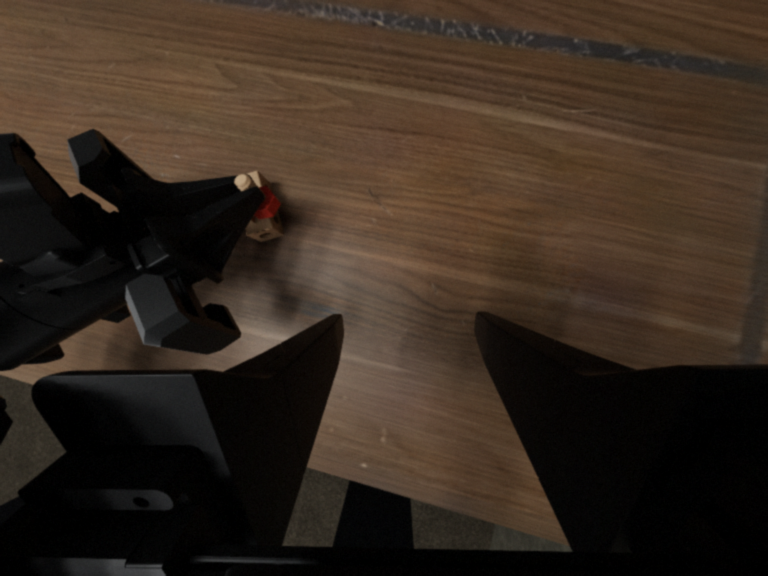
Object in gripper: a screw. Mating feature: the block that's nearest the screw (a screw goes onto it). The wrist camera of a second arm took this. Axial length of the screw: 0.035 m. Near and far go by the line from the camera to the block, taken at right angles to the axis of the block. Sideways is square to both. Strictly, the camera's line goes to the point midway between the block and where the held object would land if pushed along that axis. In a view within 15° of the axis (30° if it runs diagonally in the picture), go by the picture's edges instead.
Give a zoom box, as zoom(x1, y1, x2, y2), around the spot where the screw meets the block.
zoom(180, 140, 310, 270)
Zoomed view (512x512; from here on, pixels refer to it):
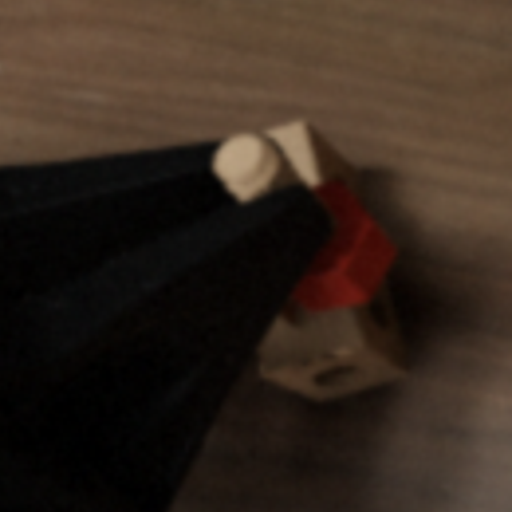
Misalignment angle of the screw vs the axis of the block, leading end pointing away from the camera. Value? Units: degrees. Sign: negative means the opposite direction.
-11
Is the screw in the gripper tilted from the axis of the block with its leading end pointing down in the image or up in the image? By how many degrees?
9 deg down
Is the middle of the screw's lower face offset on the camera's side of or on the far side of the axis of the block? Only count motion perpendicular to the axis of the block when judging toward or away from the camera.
camera's side
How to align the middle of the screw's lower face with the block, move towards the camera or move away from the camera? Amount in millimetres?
24.7 mm away
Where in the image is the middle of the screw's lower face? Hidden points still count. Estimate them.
[341, 263]
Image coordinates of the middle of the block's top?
[282, 247]
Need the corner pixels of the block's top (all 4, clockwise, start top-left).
[201, 149], [303, 117], [365, 346], [261, 378]
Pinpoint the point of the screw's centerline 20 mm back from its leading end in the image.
[288, 206]
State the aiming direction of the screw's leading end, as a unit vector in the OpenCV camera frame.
[0.11, 0.29, 0.95]
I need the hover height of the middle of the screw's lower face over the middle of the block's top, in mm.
15.3
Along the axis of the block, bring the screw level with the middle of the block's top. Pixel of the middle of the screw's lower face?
[373, 287]
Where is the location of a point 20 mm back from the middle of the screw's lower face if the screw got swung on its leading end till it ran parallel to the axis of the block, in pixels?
[291, 228]
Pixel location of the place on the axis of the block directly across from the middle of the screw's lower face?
[244, 221]
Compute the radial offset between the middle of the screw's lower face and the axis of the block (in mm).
25.2
